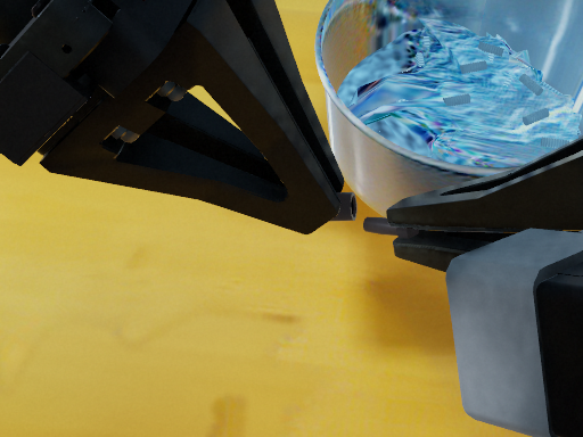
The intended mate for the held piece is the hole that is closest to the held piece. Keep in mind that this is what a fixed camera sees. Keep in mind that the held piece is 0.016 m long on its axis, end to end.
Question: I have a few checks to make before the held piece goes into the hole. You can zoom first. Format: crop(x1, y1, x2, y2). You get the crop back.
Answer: crop(340, 150, 460, 270)
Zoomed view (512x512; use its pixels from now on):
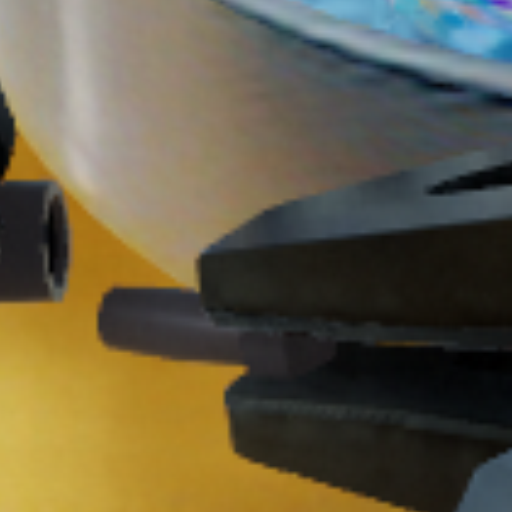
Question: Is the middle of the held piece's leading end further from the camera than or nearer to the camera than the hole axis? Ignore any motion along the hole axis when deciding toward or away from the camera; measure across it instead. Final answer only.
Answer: Further
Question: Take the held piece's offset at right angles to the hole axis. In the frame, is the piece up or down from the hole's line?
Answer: It's down from the line in the frame.
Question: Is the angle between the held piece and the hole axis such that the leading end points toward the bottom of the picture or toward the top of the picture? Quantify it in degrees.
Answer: Up, 6°
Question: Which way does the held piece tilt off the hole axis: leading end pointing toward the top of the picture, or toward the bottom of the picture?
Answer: Up
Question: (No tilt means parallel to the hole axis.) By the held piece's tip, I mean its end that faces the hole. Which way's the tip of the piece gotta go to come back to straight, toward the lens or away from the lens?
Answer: Toward
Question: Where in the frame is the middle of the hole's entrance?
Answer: [56, 241]
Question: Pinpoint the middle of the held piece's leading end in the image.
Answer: [116, 318]
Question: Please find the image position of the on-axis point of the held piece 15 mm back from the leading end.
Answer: [298, 337]
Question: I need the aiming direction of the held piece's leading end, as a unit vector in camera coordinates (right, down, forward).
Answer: [-0.77, -0.08, 0.63]
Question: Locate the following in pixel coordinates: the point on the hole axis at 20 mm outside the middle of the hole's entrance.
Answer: [344, 232]
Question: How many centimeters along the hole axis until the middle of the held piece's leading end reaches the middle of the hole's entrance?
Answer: 0.35 cm
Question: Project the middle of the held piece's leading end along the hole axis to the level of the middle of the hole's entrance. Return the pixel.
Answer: [66, 319]
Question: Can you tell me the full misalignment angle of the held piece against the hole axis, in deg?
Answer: 23°
